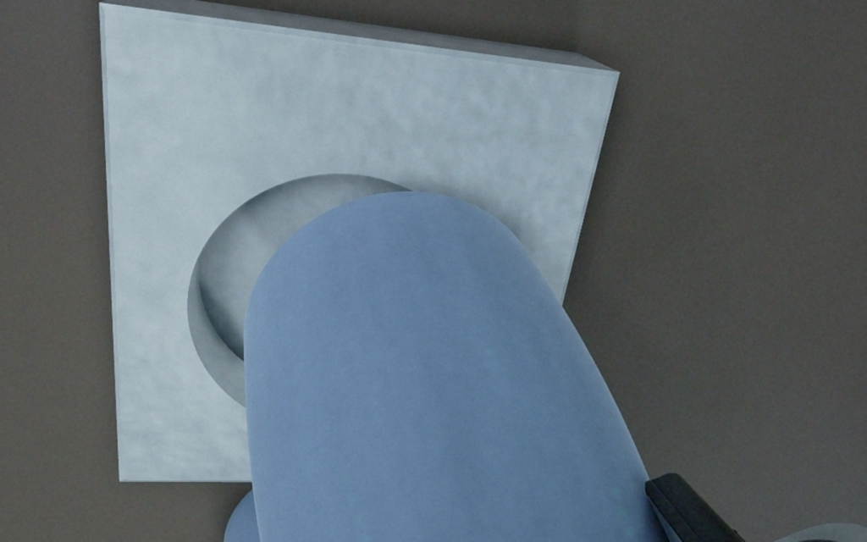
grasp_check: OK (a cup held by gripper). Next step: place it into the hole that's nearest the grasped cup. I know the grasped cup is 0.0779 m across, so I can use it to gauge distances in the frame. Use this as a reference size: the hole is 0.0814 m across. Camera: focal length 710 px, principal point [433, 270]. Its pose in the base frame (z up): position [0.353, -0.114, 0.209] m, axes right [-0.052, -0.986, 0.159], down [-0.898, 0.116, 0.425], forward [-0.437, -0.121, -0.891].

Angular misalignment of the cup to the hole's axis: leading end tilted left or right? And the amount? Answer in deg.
3 degrees left
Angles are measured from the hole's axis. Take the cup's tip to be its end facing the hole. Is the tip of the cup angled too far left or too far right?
Too far left
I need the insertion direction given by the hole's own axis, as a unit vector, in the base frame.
[0.00, 0.00, -1.00]
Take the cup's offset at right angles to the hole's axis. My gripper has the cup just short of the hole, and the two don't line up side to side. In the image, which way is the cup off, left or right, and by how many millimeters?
Right, 15 mm
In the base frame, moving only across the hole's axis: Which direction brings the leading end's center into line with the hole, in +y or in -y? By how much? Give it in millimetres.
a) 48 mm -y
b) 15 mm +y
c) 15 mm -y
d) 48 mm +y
b
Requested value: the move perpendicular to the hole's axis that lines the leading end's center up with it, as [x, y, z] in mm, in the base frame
[-1.8, 14.7, 0.0]
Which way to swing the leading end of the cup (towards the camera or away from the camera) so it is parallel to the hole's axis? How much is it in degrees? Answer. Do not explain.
2 degrees away
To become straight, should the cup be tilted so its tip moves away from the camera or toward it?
It should be tilted so its tip moves away from the camera.
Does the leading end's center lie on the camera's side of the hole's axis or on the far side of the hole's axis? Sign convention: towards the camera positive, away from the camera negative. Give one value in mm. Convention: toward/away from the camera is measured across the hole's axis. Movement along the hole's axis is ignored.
+1
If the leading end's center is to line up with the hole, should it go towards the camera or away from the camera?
away
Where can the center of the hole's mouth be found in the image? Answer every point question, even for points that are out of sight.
[339, 313]
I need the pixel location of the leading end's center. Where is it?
[398, 331]
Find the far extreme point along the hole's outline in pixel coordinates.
[360, 429]
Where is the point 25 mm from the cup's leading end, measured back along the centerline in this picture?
[416, 388]
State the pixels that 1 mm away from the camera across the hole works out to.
3.1
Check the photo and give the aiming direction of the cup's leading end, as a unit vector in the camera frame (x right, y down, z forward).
[-0.21, -0.45, 0.87]
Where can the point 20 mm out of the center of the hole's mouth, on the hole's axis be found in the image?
[343, 351]
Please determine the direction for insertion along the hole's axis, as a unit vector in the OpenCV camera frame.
[-0.16, -0.42, 0.89]
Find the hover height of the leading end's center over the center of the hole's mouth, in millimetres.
16
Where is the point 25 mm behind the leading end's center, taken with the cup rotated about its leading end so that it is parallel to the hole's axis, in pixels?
[411, 385]
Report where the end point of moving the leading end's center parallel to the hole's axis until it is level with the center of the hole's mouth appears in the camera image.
[391, 301]
